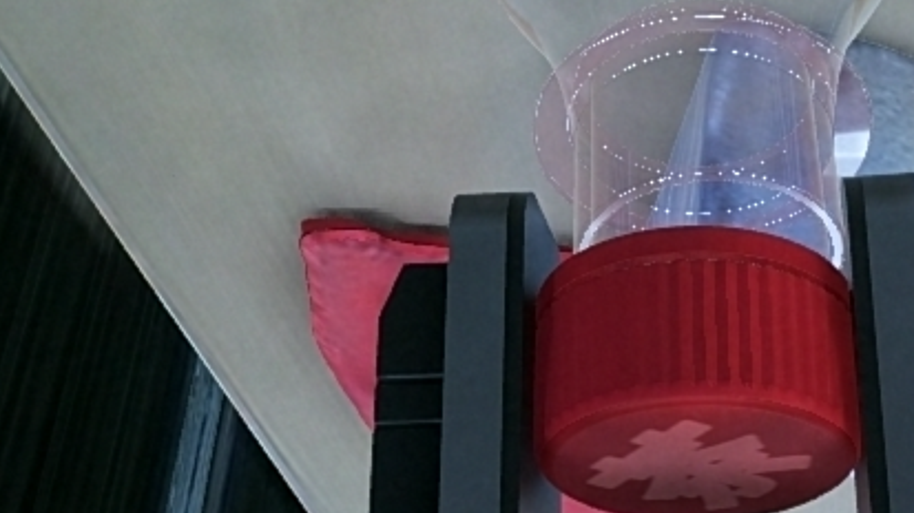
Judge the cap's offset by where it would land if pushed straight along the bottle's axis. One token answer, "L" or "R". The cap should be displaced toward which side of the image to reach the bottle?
R
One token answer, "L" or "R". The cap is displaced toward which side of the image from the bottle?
L
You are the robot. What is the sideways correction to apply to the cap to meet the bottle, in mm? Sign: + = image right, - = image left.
+2 mm
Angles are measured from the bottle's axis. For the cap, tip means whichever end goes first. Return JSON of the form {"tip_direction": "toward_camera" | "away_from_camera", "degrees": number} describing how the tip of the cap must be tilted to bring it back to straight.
{"tip_direction": "away_from_camera", "degrees": 6}
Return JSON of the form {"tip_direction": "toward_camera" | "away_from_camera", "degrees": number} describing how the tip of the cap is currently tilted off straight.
{"tip_direction": "toward_camera", "degrees": 6}
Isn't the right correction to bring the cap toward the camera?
Yes
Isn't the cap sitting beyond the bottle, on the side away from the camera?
Yes
